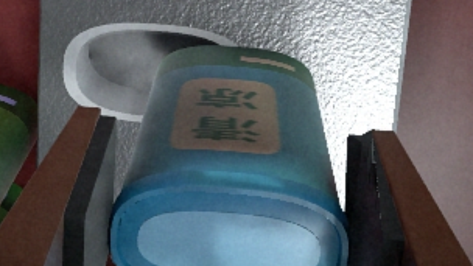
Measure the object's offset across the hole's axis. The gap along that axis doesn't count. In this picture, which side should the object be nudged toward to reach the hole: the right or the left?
It should be nudged toward the left.

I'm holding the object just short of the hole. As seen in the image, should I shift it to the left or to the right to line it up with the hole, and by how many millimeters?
To the left, 19.5 mm
